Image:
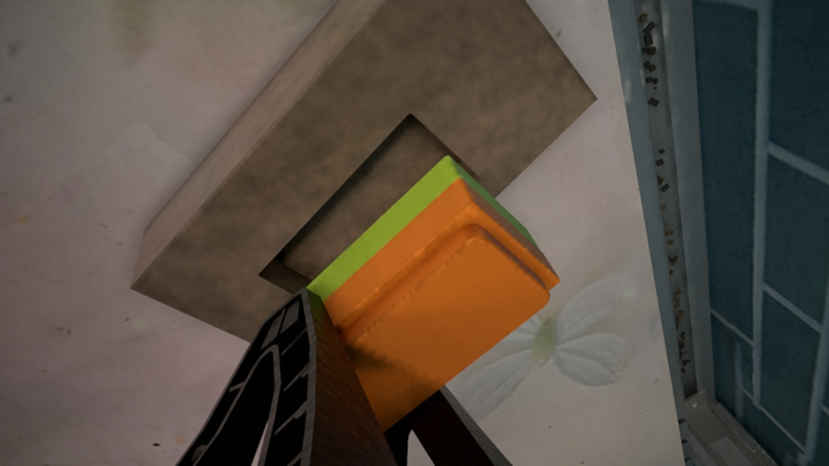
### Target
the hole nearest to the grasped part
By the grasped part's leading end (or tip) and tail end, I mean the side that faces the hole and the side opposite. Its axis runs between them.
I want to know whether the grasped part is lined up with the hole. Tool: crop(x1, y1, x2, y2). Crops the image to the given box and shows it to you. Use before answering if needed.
crop(110, 10, 550, 450)
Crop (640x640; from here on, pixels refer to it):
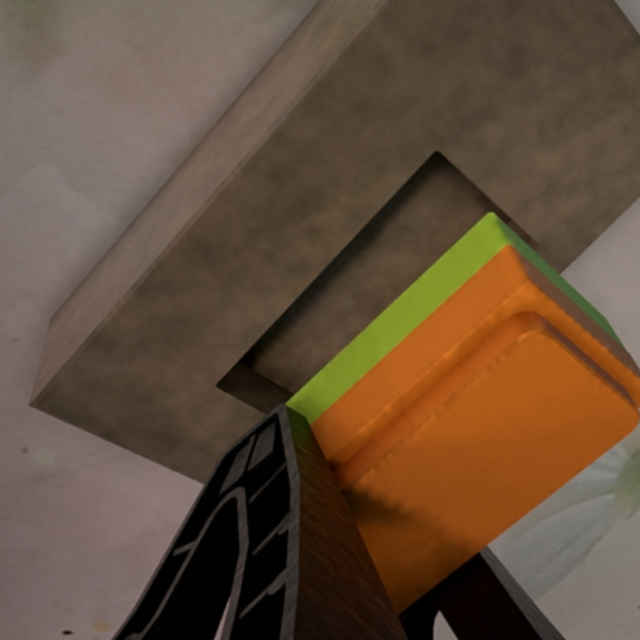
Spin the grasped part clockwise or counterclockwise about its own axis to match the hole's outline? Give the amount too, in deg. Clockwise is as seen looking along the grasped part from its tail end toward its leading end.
0°
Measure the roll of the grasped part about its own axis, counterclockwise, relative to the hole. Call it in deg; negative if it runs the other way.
0
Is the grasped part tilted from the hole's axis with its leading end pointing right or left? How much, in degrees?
5° right
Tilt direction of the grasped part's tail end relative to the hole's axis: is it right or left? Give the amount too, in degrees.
5° left
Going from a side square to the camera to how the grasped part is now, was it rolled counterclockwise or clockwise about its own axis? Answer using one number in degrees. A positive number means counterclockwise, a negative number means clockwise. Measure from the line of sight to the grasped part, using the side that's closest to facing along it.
33
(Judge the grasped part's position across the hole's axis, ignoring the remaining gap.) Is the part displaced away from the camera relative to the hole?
No
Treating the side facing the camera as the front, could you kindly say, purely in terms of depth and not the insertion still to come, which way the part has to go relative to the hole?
Toward the back
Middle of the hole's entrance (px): (379, 314)
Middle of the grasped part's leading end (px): (412, 393)
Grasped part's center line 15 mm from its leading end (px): (428, 454)
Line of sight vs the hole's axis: 34°
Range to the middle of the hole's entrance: 15.4 cm
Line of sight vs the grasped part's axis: 40°
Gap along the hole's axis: 29.1 mm
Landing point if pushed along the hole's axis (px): (376, 305)
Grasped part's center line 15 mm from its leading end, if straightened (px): (437, 452)
